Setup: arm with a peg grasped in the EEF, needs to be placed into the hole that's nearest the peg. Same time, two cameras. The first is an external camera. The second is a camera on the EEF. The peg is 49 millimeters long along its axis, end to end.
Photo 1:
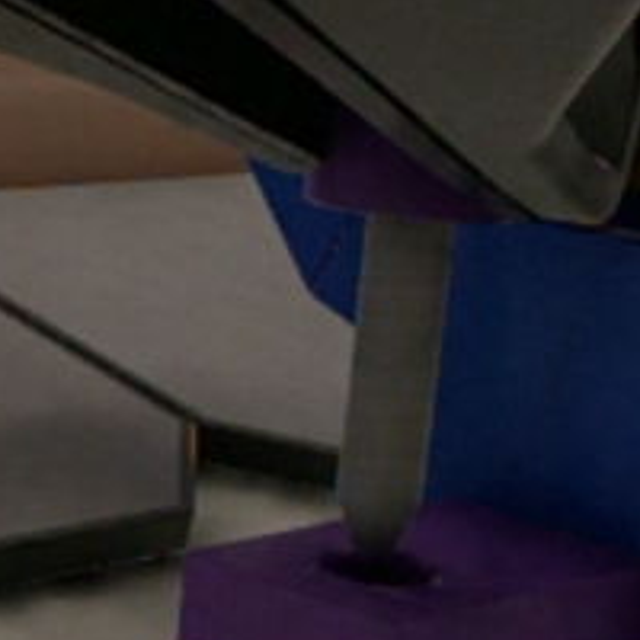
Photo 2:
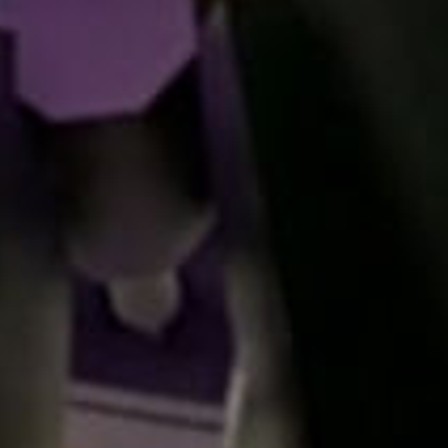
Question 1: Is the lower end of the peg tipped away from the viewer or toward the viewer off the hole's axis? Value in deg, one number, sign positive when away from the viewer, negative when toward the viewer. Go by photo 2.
-3.5
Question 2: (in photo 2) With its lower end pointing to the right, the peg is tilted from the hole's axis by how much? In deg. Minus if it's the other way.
1.2
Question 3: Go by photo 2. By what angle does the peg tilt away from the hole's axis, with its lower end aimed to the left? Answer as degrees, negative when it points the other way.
-1.2
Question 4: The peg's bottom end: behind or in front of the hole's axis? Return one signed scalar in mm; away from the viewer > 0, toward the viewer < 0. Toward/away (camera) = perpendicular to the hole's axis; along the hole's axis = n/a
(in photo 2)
-2.4
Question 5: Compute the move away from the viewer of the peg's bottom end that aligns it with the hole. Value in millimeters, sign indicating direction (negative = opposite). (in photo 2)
2.4
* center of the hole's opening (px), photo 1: (379, 565)
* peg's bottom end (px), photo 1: (372, 551)
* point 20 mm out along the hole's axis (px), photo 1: (412, 291)
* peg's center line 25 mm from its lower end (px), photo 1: (414, 196)
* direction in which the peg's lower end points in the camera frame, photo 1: [-0.08, 0.97, 0.24]
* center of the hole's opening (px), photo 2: (146, 299)
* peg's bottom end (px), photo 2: (149, 315)
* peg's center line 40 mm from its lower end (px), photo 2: (104, 100)
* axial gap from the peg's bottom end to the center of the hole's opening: 1.7 mm
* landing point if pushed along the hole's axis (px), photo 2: (150, 321)
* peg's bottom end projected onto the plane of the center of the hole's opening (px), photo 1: (369, 573)
